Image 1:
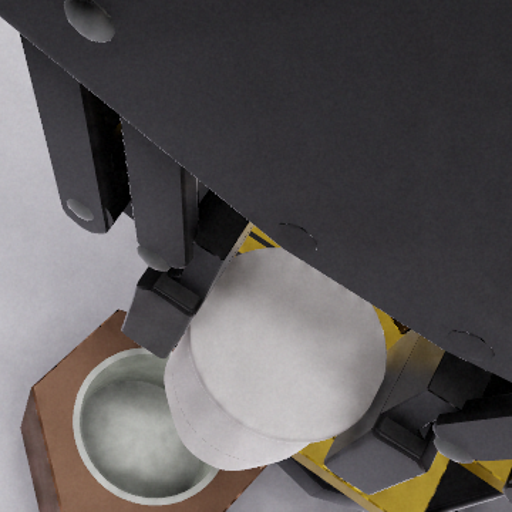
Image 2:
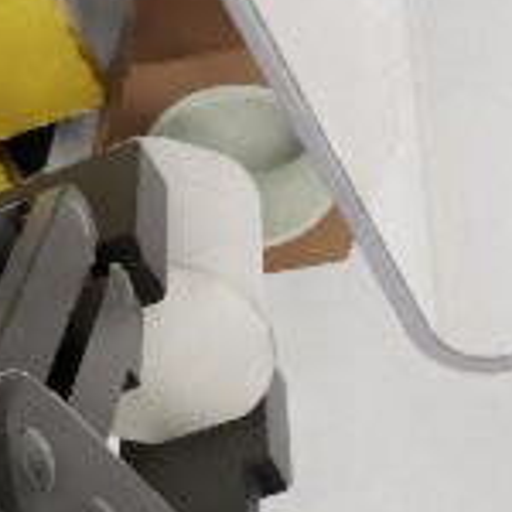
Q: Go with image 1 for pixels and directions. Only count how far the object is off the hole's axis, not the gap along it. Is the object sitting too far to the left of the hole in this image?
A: No
